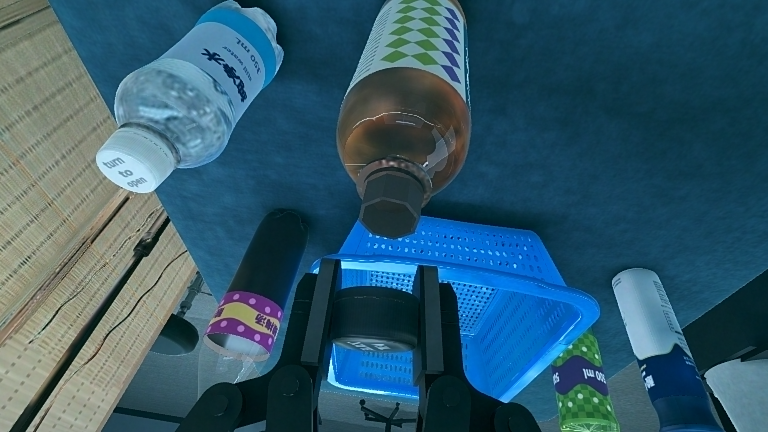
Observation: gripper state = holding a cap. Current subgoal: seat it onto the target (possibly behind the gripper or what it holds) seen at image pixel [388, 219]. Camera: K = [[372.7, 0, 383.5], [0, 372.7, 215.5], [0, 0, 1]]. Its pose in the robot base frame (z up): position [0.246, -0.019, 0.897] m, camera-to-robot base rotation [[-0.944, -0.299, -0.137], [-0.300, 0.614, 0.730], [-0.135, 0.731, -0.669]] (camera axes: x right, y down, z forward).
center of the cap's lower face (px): (376, 298)
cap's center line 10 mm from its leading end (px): (374, 327)
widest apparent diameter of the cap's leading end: 85 px
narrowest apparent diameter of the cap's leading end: 23 px
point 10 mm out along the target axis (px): (385, 239)
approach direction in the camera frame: [0.13, -0.73, 0.67]
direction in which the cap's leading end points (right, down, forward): [0.07, -0.88, 0.47]
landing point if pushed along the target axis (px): (387, 234)
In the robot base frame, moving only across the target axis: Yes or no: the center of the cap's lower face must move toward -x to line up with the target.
no
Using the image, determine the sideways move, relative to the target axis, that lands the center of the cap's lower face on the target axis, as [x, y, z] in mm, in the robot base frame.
[2.5, -9.1, 0.0]
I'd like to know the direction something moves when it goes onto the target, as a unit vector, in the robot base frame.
[0.00, 0.00, -1.00]
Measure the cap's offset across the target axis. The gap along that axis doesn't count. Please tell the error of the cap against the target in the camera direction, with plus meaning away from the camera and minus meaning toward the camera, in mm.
+9.4 mm
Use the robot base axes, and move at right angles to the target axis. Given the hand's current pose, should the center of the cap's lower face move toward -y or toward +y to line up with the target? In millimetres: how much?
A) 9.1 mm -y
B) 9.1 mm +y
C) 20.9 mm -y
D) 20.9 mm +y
A
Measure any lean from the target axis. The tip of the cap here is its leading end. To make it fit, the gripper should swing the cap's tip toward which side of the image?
Right
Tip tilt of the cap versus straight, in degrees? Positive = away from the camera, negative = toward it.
-14.0°
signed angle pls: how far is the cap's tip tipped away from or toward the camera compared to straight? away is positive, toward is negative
-14.0°
